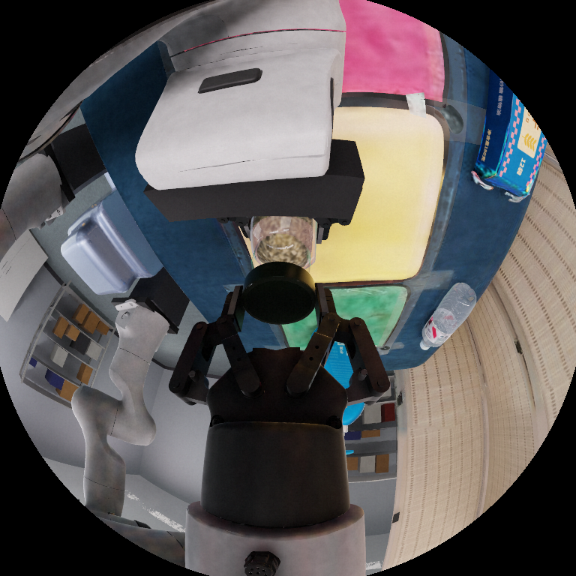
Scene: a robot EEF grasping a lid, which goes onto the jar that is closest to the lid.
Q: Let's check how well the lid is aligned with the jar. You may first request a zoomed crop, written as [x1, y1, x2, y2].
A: [230, 240, 330, 340]
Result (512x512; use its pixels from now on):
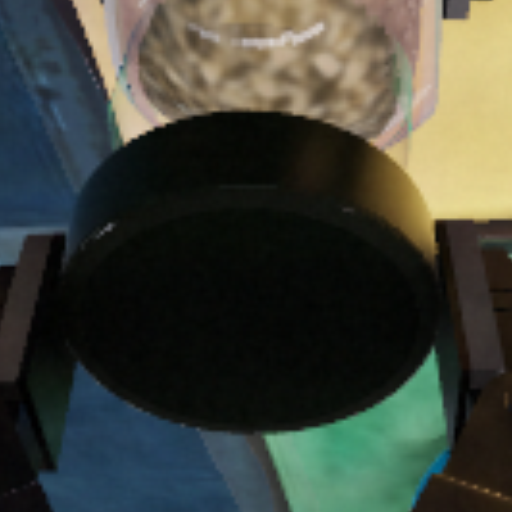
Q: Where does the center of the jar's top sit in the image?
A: (262, 105)
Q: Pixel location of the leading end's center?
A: (251, 250)
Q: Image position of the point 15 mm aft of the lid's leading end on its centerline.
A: (249, 315)
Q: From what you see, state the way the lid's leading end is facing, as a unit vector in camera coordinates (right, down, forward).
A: [-0.01, -0.72, 0.69]
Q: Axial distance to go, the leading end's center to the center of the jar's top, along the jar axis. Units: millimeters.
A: 38 mm
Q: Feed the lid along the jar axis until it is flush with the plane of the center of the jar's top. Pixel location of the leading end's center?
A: (275, 105)
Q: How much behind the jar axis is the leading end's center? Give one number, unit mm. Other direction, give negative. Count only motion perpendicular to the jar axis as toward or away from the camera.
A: -1
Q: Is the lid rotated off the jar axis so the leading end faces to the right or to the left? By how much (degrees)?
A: Left, 5°
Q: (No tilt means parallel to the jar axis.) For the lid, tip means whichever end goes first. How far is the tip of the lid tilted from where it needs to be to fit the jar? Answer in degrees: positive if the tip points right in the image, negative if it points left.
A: -5°
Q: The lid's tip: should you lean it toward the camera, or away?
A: toward
